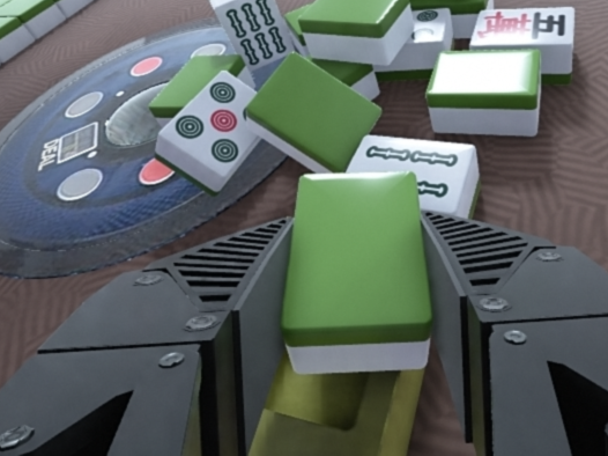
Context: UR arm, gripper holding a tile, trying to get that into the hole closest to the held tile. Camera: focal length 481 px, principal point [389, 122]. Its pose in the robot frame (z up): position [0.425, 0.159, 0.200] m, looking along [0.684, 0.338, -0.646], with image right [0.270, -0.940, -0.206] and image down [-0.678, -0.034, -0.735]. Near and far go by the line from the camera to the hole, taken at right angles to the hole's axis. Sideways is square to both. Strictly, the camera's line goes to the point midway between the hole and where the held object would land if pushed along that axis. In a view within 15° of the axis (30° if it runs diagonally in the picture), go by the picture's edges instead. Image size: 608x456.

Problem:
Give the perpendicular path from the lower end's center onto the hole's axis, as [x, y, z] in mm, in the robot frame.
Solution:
[-10.2, 10.6, 0.0]
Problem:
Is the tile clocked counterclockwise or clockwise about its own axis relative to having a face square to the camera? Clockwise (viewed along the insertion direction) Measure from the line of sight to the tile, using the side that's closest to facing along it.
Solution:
Clockwise
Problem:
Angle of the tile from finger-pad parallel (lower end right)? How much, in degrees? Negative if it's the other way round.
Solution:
0
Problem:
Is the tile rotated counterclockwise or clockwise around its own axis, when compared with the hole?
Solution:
Counterclockwise
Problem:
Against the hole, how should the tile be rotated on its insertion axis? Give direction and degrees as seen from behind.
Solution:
Clockwise 18°
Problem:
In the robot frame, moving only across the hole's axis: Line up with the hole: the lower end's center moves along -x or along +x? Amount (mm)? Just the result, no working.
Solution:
10.2 mm -x
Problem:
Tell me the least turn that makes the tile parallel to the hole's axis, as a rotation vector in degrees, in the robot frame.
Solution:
[-11, -4, 0]
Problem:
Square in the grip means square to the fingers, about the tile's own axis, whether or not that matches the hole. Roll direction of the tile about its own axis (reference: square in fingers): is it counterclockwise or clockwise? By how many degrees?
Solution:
1° clockwise
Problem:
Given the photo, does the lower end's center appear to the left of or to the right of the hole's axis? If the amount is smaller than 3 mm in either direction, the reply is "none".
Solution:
Right
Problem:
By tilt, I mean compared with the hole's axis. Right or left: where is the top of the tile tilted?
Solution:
right
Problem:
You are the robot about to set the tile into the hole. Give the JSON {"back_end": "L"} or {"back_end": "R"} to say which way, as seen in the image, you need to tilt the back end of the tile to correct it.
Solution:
{"back_end": "L"}
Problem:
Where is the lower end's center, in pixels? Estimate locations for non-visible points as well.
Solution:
[360, 287]
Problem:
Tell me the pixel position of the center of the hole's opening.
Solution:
[324, 324]
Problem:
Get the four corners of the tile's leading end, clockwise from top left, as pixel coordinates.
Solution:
[308, 223], [413, 219], [427, 370], [292, 376]
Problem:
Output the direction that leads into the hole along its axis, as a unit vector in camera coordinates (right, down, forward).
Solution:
[0.21, 0.73, 0.65]
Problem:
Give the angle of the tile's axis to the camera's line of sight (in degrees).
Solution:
30
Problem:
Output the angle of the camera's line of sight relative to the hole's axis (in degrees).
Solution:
32
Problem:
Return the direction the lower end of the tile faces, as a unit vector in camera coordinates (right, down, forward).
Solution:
[0.00, 0.76, 0.65]
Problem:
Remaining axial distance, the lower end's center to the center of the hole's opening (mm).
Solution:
7.0 mm
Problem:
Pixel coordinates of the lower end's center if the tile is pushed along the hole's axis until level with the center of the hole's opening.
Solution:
[366, 299]
